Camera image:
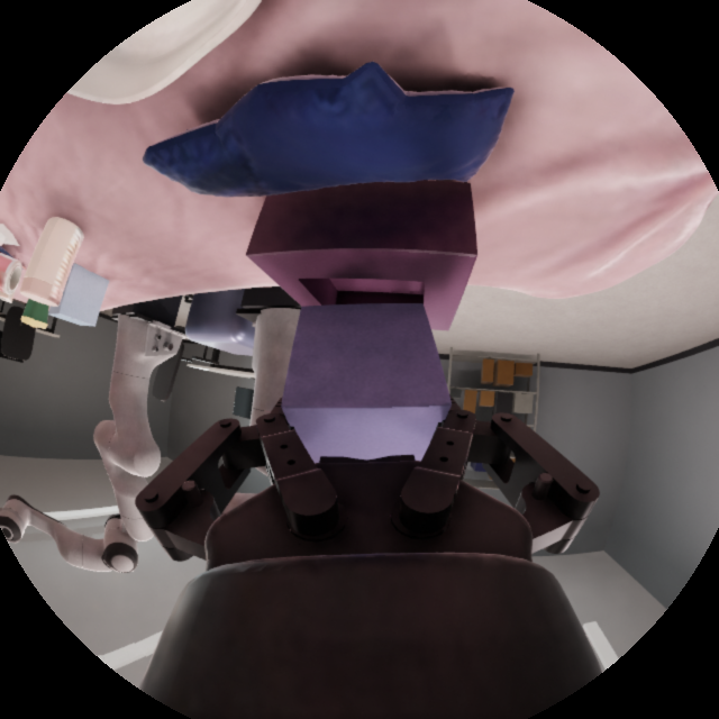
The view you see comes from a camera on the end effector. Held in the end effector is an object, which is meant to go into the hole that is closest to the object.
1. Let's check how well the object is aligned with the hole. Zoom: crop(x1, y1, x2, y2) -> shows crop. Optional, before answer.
crop(230, 280, 470, 520)
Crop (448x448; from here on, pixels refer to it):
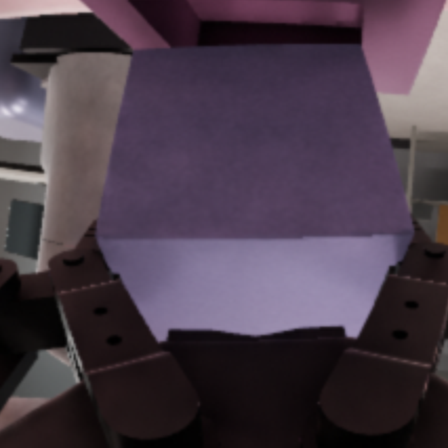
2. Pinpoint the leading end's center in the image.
(249, 126)
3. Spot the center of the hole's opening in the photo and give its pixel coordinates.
(258, 43)
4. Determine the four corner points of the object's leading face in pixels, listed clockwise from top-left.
(132, 48), (361, 41), (338, 186), (163, 191)
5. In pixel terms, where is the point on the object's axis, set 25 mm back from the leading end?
(250, 180)
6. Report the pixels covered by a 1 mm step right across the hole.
2.8
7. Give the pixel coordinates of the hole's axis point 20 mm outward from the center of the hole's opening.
(252, 97)
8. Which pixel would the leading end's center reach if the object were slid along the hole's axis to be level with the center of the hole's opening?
(259, 48)
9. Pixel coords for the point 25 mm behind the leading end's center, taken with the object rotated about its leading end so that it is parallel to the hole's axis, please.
(240, 196)
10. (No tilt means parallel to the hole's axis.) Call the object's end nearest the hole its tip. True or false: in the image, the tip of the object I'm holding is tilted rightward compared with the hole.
False
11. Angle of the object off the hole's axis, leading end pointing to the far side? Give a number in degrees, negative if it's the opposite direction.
+35
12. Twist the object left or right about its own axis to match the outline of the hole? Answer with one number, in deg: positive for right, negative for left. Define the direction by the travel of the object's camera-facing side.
-8
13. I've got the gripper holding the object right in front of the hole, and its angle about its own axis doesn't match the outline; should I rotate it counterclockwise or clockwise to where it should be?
Rotate it 8° counterclockwise.
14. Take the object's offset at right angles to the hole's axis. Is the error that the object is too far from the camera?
Yes
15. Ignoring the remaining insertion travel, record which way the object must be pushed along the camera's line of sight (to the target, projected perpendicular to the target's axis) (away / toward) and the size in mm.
Toward, 4.7 mm
